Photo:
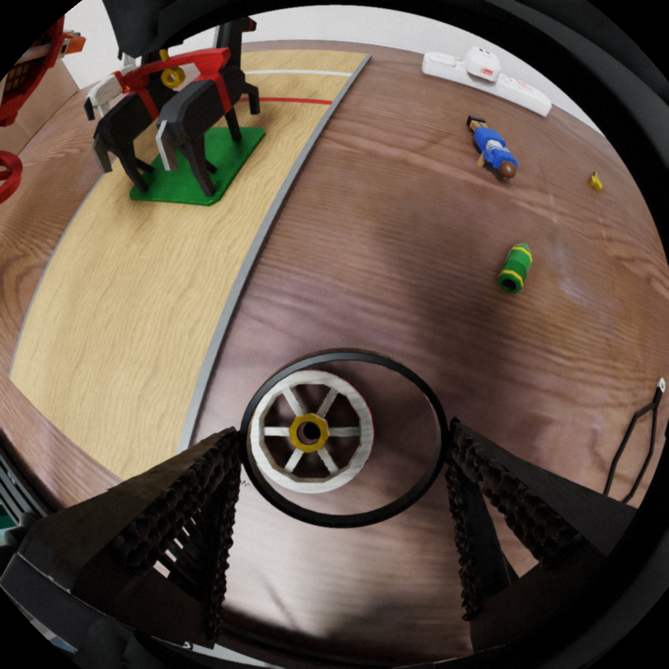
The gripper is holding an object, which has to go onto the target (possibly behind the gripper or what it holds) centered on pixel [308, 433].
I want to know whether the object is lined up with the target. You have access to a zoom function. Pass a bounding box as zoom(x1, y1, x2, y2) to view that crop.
zoom(110, 260, 470, 620)
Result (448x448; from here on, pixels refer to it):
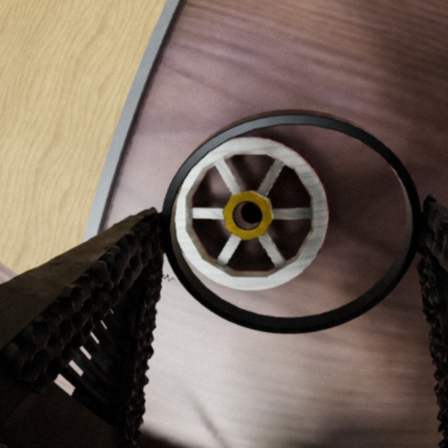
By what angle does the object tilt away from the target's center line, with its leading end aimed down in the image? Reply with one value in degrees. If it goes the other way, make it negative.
-25
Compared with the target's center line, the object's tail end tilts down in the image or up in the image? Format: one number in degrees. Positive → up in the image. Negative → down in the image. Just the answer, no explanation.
-25
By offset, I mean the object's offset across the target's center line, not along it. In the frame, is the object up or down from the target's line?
It's down from the line in the frame.
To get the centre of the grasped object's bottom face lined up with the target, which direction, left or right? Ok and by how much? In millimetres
Left, 16.6 mm
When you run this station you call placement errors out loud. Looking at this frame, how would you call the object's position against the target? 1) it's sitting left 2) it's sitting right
2
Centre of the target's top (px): [247, 216]
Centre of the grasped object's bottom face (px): [291, 233]
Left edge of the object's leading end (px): [167, 229]
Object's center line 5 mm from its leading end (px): [292, 243]
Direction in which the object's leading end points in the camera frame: [0.00, -0.15, 0.99]
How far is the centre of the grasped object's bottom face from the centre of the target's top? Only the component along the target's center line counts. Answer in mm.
Unclear from nearly end-on: probably 32 to 48 mm. A side view would settle it.
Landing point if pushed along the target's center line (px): [289, 221]
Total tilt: 25 degrees
